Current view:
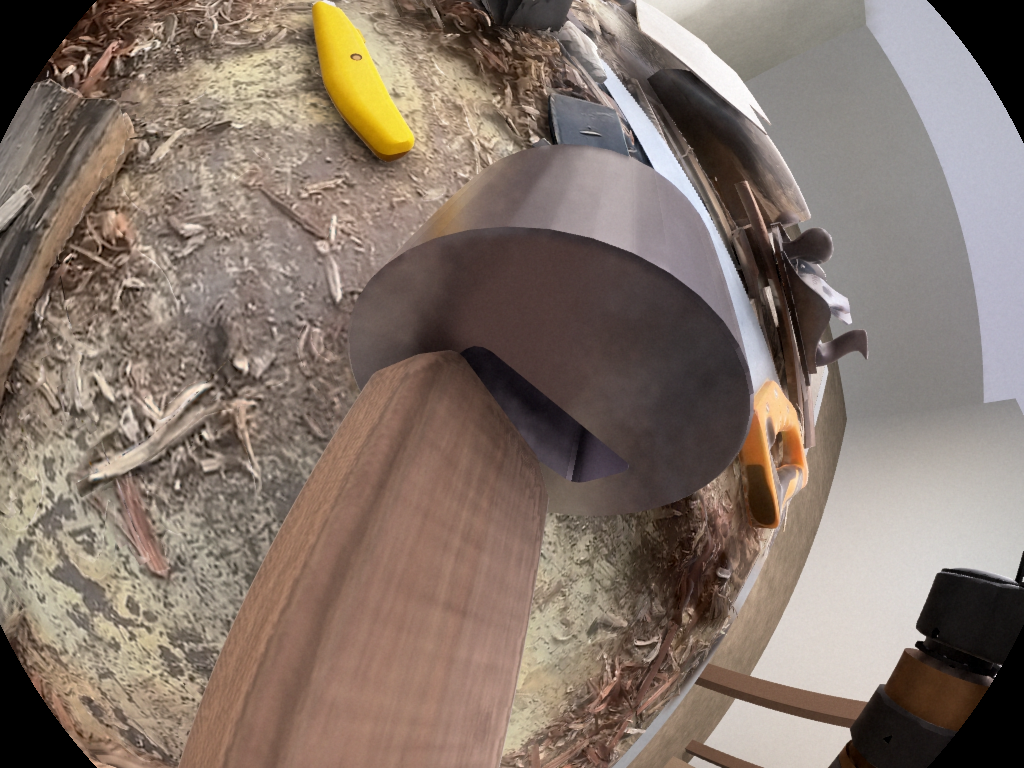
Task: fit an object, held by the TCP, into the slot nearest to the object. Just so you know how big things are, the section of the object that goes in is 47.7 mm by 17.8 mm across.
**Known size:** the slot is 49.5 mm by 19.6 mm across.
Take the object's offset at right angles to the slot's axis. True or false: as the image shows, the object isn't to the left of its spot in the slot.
False
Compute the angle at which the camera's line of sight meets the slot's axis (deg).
55°
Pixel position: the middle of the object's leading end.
(476, 418)
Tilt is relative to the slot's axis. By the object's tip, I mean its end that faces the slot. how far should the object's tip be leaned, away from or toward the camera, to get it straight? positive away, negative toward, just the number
-8°
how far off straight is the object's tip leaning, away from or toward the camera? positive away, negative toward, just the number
+8°
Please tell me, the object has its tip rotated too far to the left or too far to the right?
Too far to the left.
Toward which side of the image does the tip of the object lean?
Left
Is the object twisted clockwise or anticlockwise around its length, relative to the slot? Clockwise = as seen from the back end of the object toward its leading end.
clockwise
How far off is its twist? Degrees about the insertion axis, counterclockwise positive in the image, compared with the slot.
-17
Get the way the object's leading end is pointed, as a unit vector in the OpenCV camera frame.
[0.17, -0.65, 0.74]
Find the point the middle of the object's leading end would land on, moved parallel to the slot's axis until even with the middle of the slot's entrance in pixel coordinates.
(479, 410)
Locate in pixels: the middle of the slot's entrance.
(535, 427)
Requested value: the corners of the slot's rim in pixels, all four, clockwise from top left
(425, 379), (476, 339), (634, 468), (574, 485)
